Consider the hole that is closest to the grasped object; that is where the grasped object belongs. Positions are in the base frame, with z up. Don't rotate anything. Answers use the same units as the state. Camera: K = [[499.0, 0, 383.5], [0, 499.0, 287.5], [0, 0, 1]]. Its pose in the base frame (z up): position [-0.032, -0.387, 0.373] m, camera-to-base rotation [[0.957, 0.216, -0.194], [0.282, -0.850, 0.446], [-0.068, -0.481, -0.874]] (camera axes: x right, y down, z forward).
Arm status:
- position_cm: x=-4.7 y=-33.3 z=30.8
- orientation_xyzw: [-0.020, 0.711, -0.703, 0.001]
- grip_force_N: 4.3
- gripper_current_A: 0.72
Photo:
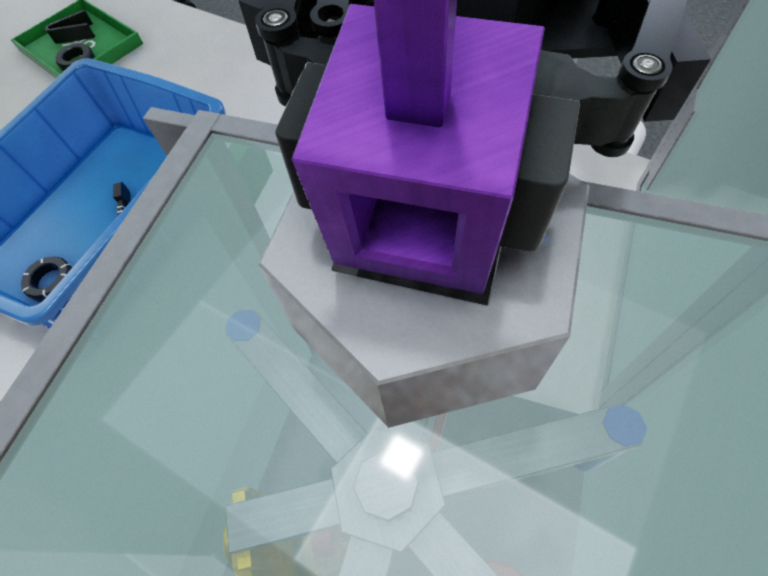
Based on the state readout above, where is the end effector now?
x=-4.7 y=-33.3 z=30.8
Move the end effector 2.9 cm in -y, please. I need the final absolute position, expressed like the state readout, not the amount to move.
x=-4.7 y=-36.2 z=30.8
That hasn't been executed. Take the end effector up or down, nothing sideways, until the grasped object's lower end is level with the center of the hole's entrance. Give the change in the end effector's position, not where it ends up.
x=0.0 y=0.0 z=-0.4
